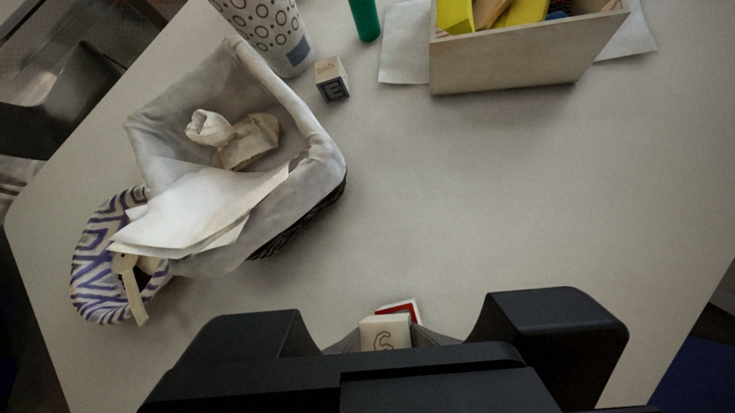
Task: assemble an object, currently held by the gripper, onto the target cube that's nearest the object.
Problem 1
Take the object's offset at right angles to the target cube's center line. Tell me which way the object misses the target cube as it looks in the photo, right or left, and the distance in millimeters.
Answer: Left, 4 millimeters
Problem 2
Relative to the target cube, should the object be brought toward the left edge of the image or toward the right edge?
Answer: It should be brought toward the right edge.
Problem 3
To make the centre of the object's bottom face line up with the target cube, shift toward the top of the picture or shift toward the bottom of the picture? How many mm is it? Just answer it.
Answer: 4 mm up
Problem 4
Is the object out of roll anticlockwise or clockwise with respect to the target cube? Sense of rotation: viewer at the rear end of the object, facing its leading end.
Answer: clockwise
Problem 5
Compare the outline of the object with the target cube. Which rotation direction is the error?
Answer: Clockwise
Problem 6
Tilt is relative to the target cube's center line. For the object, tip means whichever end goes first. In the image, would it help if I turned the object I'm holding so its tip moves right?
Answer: Yes
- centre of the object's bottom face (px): [391, 337]
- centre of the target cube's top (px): [398, 328]
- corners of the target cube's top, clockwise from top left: [373, 311], [412, 302], [425, 346], [384, 355]
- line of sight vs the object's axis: 13.5°
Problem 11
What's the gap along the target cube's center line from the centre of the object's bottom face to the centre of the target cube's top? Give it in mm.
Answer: Unclear when looking along the axis: probably 0 to 12 mm. A side view would help.
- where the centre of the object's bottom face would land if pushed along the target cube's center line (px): [393, 334]
